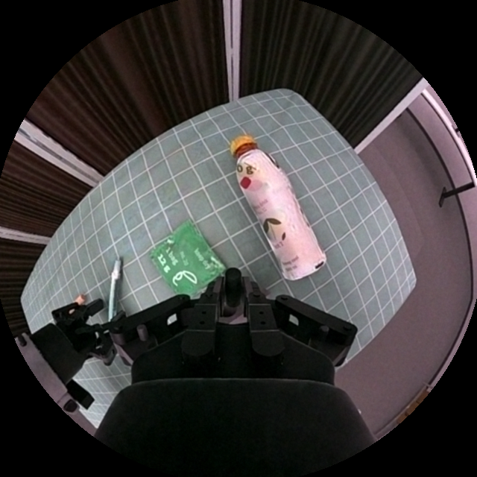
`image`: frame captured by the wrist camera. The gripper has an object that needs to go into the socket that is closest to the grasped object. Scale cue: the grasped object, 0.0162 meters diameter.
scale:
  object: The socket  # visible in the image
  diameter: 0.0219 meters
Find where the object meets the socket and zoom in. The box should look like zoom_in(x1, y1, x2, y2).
zoom_in(190, 240, 290, 340)
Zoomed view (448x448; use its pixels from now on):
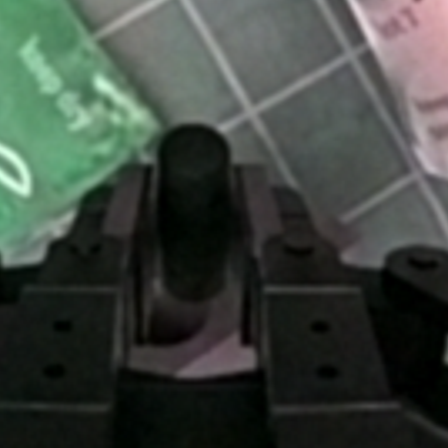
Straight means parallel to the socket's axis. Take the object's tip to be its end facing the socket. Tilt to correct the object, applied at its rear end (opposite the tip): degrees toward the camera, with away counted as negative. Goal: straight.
-9.9°
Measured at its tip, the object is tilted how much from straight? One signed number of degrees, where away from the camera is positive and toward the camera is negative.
+9.9°
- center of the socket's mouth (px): (163, 311)
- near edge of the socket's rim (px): (165, 347)
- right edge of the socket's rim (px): (209, 308)
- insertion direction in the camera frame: [0.02, 0.90, 0.43]
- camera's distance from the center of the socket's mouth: 18.5 cm
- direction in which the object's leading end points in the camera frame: [-0.02, 0.82, 0.57]
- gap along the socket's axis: 1.36 cm
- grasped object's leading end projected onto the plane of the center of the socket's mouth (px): (196, 311)
